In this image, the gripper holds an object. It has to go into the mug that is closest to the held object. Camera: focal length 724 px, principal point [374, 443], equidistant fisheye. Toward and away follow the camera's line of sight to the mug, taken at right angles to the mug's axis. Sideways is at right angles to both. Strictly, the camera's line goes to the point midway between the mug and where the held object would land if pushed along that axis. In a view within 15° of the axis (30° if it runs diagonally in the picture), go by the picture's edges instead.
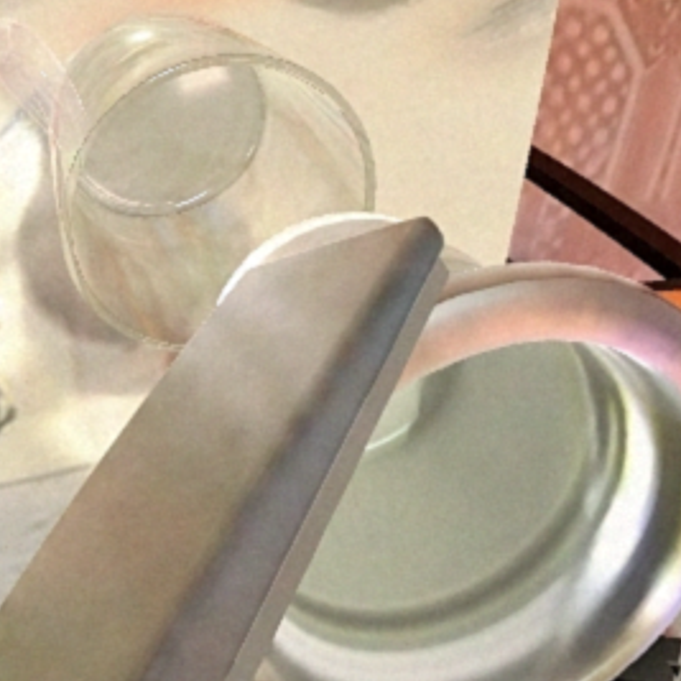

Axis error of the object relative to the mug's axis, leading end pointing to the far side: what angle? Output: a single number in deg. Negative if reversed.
14

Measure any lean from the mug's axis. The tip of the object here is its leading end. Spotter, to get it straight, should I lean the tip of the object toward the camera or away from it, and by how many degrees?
Toward the camera, 14°

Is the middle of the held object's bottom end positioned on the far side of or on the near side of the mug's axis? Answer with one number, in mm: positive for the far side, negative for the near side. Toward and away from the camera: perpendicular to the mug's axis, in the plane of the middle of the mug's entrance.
19

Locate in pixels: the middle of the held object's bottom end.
[343, 344]

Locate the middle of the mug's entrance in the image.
[226, 216]

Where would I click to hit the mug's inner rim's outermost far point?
[297, 314]

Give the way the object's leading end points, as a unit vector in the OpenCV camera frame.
[-0.31, -0.50, 0.81]

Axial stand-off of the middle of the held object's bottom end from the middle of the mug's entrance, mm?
36 mm

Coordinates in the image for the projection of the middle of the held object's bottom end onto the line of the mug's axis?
[280, 295]

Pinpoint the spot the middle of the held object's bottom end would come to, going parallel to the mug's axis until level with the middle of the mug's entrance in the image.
[282, 261]

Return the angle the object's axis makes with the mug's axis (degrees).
14°
